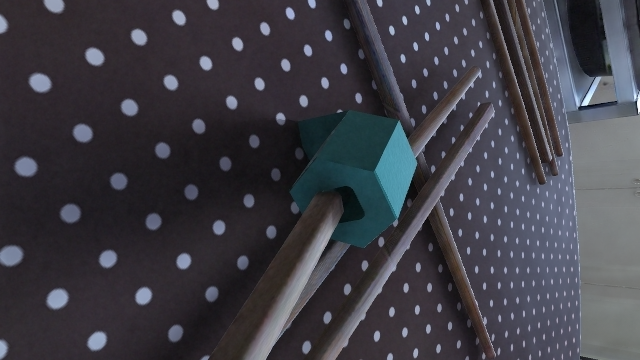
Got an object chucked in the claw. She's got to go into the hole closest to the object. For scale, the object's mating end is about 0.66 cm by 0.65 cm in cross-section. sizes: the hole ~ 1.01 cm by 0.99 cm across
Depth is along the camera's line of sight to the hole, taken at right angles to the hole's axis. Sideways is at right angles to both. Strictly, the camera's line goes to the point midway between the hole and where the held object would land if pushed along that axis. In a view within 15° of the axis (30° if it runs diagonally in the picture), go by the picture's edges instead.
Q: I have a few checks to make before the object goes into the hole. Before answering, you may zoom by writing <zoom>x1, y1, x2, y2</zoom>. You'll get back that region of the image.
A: <zoom>270, 160, 400, 290</zoom>
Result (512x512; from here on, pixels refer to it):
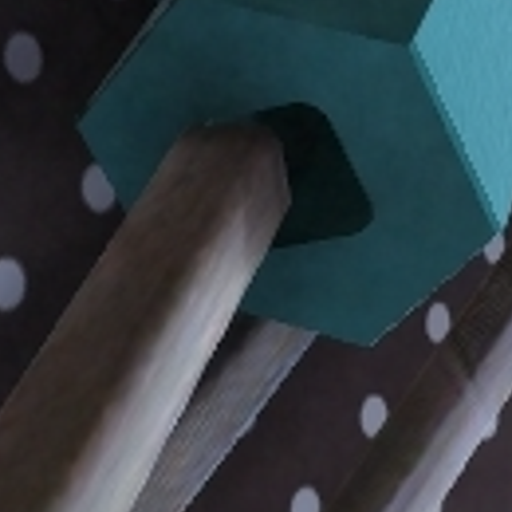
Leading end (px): (238, 164)
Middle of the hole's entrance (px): (279, 178)
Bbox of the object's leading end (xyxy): [181, 118, 295, 210]
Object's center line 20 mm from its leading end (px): (117, 362)
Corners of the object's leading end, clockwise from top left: (181, 118), (280, 120), (295, 210), (198, 206)
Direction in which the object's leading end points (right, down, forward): [0.33, -0.48, 0.81]
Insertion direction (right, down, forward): [0.35, -0.54, 0.77]
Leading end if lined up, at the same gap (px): (278, 181)
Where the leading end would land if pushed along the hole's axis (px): (239, 162)

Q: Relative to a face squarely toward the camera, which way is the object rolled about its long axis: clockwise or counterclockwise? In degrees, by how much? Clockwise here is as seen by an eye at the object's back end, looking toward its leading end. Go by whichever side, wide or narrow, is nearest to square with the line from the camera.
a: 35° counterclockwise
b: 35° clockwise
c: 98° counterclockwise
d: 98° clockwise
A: a

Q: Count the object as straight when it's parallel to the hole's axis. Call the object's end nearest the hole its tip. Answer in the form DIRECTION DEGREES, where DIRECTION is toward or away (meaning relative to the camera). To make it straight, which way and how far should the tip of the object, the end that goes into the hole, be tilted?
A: toward 4

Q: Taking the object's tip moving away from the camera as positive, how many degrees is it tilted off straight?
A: 4°

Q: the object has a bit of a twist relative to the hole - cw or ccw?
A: cw
